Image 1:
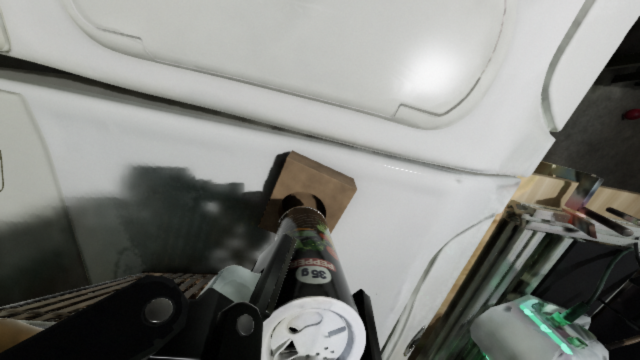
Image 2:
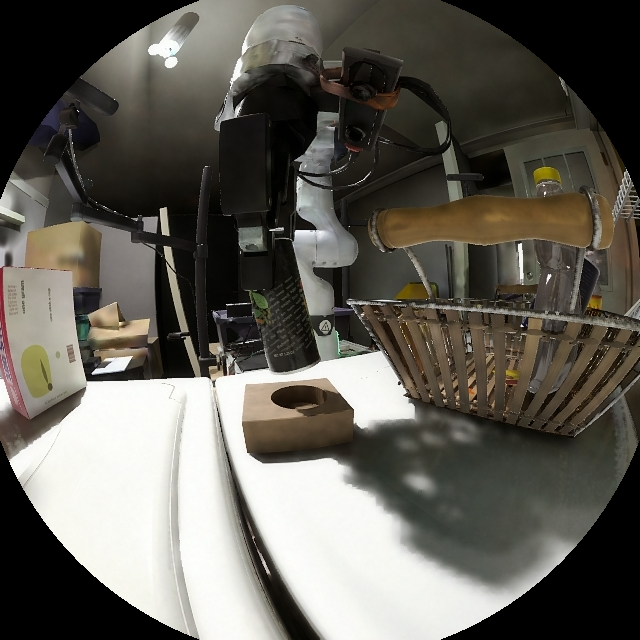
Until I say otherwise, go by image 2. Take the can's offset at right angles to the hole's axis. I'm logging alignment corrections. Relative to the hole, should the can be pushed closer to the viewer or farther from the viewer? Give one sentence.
It should be pushed closer to the viewer.

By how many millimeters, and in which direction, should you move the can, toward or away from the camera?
2.7 mm toward the camera

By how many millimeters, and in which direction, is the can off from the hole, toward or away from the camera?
2.7 mm away from the camera

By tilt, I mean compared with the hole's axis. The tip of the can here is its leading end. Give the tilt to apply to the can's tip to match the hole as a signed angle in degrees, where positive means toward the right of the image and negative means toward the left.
-13°

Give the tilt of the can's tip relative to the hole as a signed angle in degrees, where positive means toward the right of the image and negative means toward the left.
+13°

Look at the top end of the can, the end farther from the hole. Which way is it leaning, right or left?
Left

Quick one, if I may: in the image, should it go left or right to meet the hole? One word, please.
right

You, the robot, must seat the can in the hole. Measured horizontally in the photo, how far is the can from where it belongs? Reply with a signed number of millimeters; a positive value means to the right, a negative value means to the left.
-2.1 mm

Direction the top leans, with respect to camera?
Away from the camera.

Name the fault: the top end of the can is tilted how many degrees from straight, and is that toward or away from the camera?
2 degrees away from the camera
